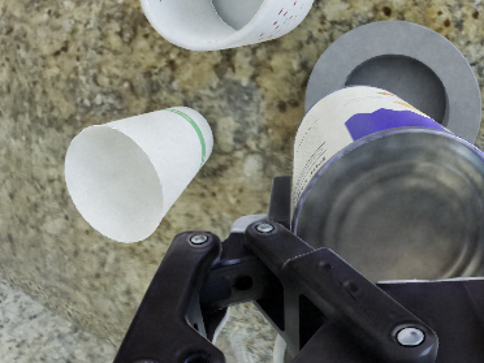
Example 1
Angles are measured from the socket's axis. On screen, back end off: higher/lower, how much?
Higher, 3°
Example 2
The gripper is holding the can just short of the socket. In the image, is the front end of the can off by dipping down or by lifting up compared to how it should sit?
down
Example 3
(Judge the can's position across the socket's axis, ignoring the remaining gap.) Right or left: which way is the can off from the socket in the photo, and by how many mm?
Left, 17 mm
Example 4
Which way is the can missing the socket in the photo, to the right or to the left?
It's missing it to the left.
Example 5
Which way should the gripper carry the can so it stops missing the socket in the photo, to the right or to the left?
It should carry it to the right.
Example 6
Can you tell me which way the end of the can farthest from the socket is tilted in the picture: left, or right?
Right
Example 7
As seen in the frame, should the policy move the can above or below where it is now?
Above
